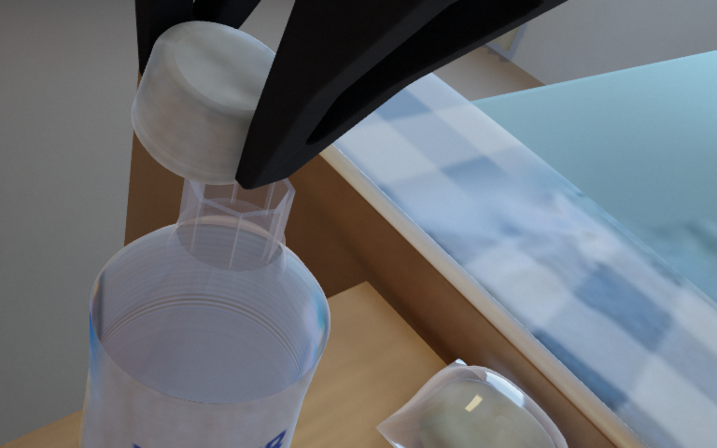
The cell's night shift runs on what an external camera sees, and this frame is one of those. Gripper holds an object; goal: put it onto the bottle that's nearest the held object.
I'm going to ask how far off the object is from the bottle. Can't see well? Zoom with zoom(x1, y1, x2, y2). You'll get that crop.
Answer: zoom(0, 0, 320, 320)
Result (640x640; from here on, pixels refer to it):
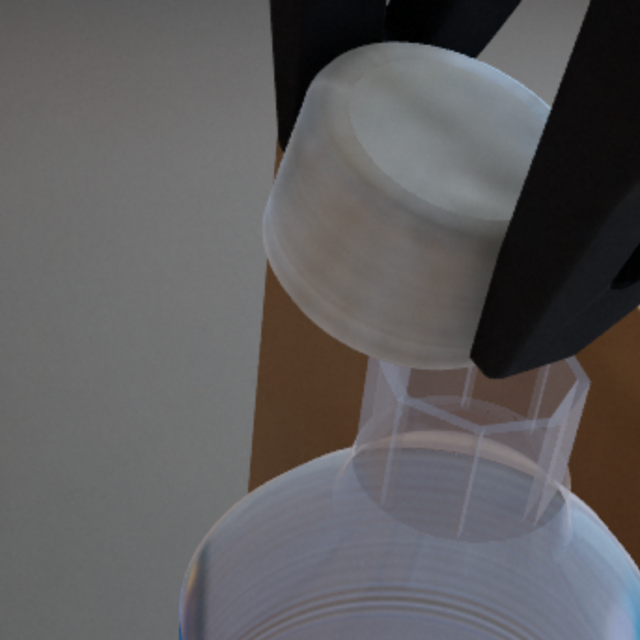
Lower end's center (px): (401, 272)
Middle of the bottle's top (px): (482, 364)
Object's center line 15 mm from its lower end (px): (446, 169)
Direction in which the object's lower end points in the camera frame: [-0.46, 0.57, 0.68]
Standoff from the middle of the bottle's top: 8.5 mm
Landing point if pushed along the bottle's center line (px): (391, 336)
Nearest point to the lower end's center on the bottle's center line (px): (496, 301)
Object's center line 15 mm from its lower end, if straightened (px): (421, 146)
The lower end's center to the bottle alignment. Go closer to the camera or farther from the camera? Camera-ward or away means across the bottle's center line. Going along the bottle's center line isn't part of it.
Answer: Closer
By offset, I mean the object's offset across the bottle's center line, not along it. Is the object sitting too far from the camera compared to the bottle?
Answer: Yes
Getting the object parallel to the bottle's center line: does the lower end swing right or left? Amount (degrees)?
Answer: Right, 11°
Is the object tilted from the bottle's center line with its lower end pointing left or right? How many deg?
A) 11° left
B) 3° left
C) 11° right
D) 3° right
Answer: A
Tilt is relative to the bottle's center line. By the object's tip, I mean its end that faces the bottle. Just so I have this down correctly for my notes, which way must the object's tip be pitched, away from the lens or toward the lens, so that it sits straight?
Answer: Toward
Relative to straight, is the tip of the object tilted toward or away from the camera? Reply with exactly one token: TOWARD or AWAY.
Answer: AWAY
